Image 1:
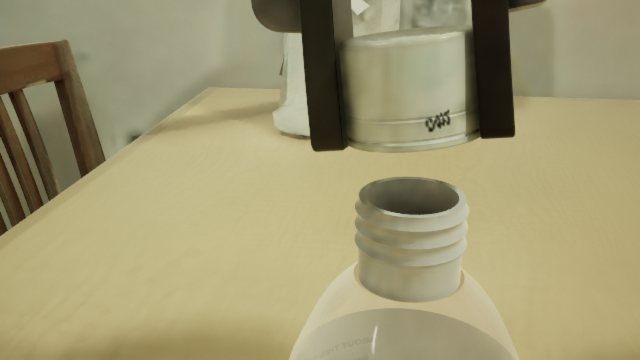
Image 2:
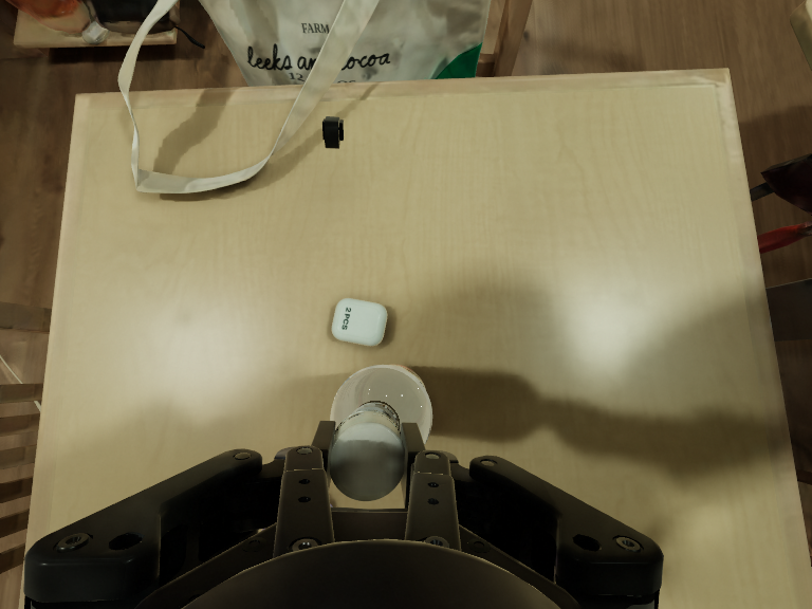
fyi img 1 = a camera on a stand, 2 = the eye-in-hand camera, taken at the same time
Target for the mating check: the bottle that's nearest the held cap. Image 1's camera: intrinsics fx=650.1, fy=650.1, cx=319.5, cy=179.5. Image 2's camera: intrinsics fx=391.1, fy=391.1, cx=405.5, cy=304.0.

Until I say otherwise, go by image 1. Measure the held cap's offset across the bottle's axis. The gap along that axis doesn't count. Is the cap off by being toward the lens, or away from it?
Away from the lens, 3 mm.
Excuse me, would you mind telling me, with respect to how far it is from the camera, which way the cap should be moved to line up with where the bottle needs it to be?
Nearer the camera
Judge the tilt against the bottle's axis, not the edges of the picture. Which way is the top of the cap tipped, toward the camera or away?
away
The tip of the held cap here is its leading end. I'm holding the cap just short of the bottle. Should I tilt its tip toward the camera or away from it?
Away from the camera.
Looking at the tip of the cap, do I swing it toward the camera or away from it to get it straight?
Away
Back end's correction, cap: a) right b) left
a
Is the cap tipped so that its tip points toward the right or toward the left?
Its tip points toward the right.
